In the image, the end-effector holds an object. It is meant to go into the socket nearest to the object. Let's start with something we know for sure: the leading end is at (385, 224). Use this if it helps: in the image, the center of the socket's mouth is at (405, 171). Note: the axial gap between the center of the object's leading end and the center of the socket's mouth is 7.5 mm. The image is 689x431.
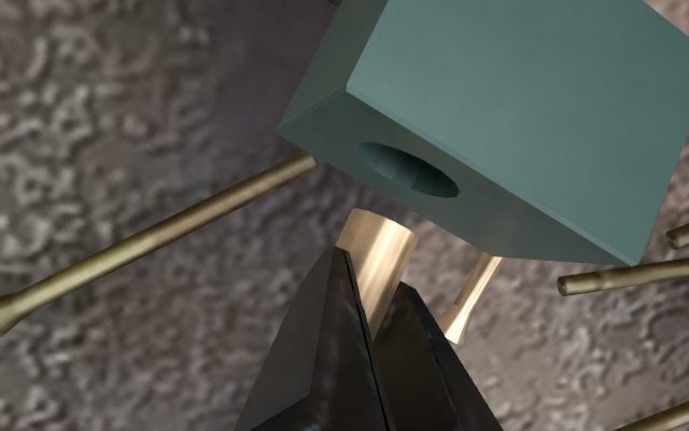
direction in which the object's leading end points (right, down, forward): [0.42, -0.90, 0.15]
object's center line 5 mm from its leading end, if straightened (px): (366, 263)
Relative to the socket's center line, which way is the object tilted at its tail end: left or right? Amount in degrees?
right, 1 degree
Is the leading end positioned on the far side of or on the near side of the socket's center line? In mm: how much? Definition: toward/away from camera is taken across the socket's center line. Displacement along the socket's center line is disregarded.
near side, 2.5 mm
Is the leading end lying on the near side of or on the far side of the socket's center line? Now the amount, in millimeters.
near side, 2.5 mm
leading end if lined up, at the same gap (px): (380, 226)
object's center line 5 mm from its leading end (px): (367, 264)
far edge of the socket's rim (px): (399, 184)
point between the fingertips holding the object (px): (355, 267)
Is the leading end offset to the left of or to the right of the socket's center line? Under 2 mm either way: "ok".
ok
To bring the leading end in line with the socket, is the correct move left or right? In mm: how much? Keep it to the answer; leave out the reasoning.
left, 0.4 mm
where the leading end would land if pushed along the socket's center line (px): (411, 167)
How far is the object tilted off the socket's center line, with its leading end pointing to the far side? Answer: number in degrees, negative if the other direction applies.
-1
